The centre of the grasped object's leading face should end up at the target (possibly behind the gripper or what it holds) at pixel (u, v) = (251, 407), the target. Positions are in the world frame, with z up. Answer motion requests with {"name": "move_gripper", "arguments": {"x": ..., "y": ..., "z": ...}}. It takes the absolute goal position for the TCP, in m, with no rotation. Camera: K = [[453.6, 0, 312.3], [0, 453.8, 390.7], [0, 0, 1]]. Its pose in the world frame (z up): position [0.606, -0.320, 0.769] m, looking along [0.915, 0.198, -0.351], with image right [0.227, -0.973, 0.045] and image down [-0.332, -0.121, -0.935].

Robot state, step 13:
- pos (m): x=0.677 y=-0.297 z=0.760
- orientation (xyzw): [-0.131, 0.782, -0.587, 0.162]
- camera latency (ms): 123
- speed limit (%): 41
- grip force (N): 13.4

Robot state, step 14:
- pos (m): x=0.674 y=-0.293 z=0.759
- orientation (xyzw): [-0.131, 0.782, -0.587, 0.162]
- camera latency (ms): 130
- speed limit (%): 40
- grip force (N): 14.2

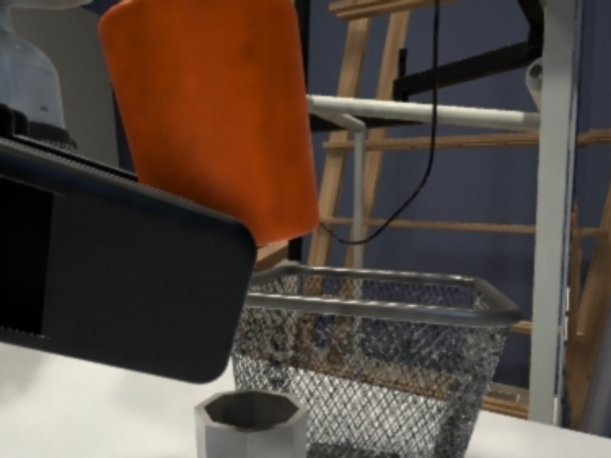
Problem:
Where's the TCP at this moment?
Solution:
x=0.674 y=-0.293 z=0.759

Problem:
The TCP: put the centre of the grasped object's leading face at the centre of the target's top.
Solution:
{"name": "move_gripper", "arguments": {"x": 0.674, "y": -0.295, "z": 0.732}}

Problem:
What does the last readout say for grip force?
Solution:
14.2 N

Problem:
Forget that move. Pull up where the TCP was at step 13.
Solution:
x=0.677 y=-0.297 z=0.760
